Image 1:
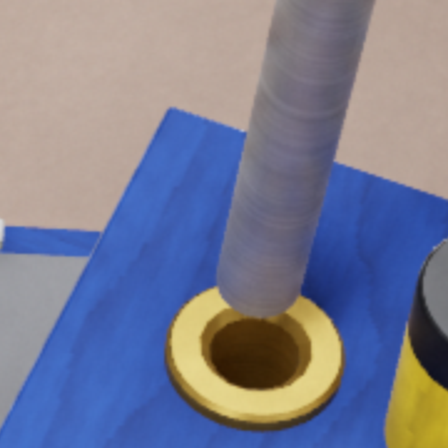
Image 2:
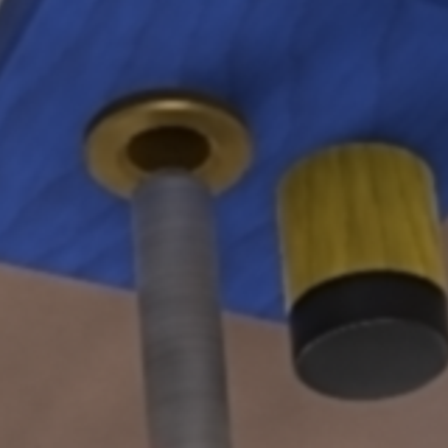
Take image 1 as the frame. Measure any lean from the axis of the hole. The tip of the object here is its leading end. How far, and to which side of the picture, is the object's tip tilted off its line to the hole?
2° to the left
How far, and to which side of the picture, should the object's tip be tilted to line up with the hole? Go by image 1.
2° to the right
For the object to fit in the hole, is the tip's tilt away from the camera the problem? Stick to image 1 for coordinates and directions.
Yes
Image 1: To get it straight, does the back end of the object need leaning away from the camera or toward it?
Away from the camera
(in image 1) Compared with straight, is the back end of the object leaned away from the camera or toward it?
Toward the camera
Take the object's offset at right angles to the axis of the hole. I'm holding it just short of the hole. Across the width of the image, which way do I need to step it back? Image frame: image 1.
To the right.
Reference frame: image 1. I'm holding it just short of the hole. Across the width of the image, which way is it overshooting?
To the left.
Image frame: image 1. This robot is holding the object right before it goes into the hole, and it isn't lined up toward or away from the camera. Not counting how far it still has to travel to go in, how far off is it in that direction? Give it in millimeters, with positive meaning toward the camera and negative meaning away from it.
-3.0 mm
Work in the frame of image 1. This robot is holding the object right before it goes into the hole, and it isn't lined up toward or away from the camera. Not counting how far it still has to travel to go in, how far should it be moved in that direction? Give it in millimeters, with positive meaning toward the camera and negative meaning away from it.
+3.0 mm
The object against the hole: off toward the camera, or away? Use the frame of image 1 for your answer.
away
